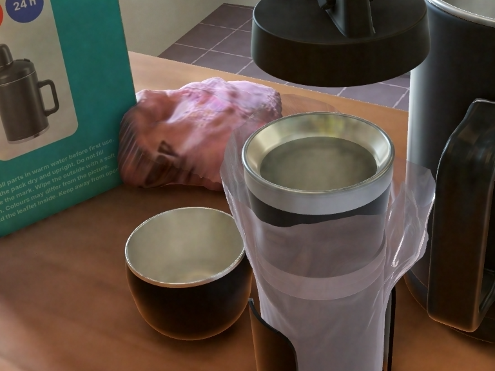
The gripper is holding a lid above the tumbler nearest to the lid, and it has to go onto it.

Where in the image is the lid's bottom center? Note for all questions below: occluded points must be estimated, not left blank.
[339, 46]
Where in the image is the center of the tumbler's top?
[317, 148]
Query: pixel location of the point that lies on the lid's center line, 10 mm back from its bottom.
[339, 23]
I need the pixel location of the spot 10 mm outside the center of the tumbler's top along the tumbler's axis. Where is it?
[316, 130]
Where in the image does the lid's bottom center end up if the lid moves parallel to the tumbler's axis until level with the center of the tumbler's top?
[340, 148]
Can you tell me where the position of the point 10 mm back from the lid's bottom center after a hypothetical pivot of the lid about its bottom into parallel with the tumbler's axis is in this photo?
[339, 23]
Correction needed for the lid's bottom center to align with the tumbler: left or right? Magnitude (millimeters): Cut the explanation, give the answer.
10.4 mm left
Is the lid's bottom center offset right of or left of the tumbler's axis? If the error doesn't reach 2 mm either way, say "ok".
right
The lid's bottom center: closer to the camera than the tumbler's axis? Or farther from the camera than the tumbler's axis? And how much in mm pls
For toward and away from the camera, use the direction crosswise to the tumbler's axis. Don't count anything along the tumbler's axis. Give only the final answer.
0.4 mm closer
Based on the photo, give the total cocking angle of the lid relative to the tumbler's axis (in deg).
0
